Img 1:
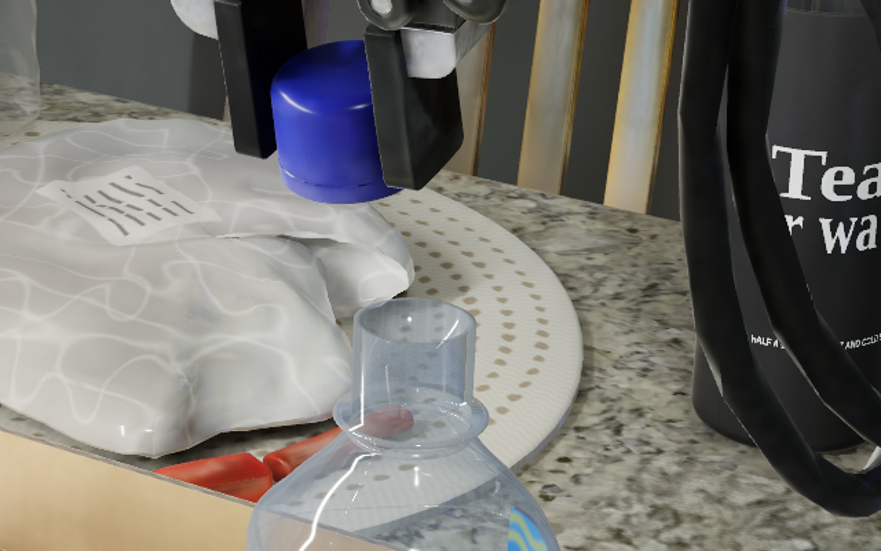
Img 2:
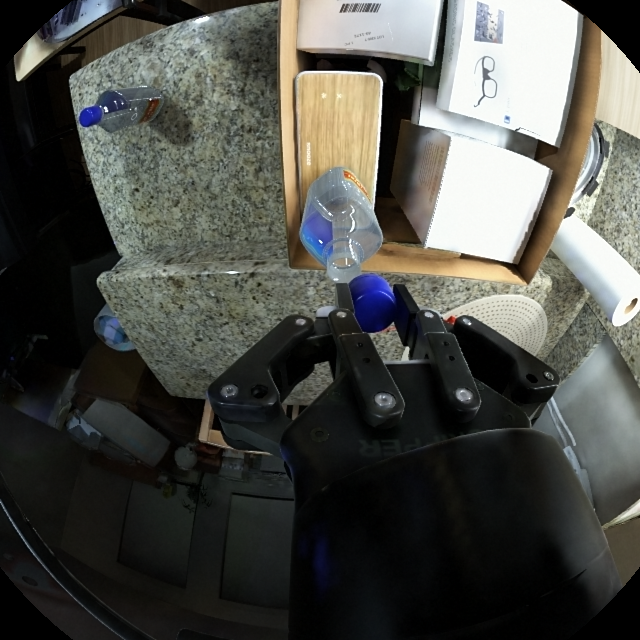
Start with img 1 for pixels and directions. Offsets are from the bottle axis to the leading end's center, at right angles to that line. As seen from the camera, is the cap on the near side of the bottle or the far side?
far
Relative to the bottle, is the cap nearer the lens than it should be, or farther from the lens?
Farther
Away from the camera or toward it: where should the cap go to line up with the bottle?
Toward it
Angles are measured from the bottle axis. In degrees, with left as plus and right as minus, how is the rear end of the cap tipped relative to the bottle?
+8°
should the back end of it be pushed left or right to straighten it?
right
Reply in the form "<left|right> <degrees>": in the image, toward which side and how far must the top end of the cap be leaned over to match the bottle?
right 8
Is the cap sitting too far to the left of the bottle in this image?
Yes
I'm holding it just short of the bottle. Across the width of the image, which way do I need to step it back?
To the right.
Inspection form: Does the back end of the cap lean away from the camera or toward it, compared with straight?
The back end leans 10° toward the camera.
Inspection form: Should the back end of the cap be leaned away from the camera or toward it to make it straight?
The back end should be leaned 10° away from the camera.
